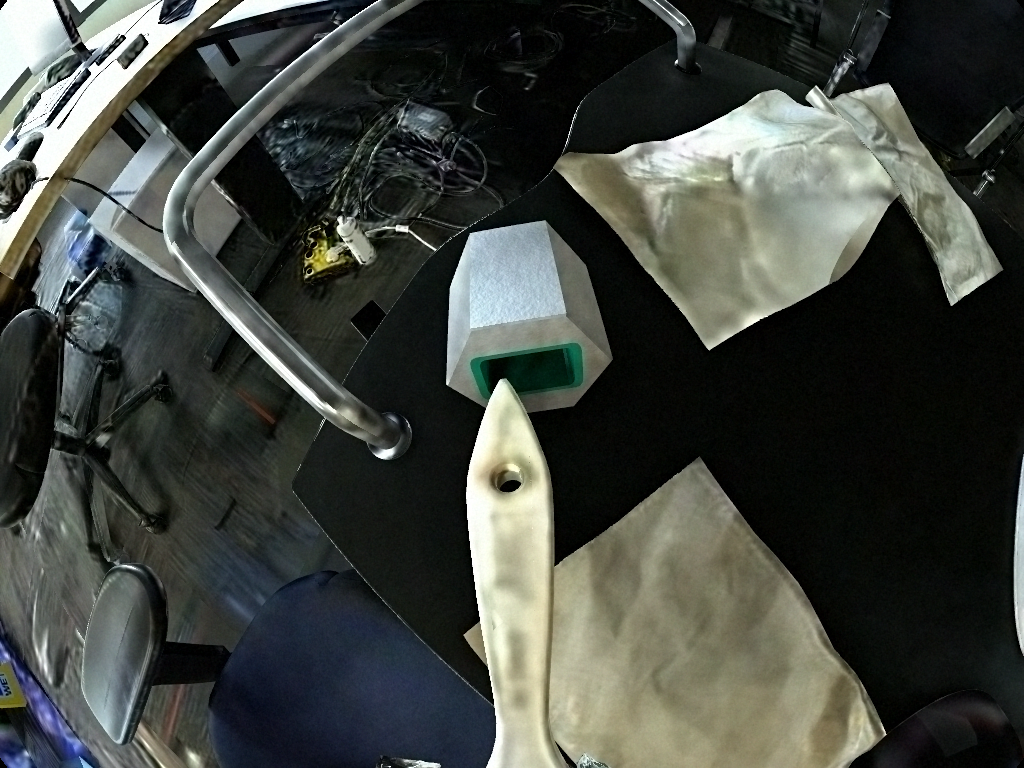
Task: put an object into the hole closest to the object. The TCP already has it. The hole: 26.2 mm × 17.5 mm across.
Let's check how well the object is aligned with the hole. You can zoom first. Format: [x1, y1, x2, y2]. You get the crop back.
[340, 280, 760, 700]
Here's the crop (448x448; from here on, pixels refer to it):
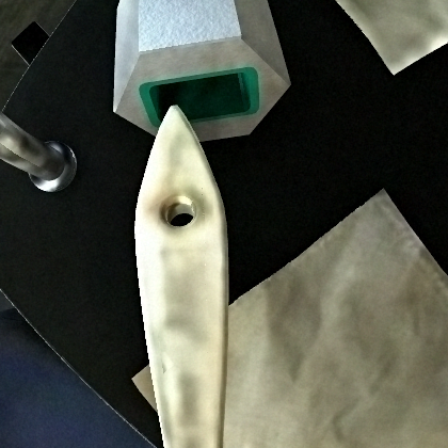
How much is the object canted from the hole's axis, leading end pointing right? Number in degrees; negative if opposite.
+1
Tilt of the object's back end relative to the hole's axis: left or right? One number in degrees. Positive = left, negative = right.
+1
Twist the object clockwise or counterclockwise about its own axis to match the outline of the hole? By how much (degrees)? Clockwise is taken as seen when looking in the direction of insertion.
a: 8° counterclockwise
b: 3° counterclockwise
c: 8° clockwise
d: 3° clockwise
b
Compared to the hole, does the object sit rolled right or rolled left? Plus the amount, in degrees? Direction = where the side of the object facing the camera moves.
right, 3°
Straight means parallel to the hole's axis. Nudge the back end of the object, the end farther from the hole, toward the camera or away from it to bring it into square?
Toward the camera
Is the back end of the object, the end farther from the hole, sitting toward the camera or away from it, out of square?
Away from it
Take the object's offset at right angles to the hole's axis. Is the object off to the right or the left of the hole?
It's off to the left.
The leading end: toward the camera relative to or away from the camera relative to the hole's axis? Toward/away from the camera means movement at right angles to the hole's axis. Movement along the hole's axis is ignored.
away
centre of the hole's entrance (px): (201, 99)
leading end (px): (176, 114)
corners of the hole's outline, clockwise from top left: (146, 86), (248, 71), (251, 111), (160, 124)
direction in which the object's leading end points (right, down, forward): [-0.06, -0.85, 0.52]
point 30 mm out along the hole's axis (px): (213, 200)
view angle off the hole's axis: 53°
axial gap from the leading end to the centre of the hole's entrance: 3.2 mm
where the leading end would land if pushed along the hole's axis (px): (175, 105)
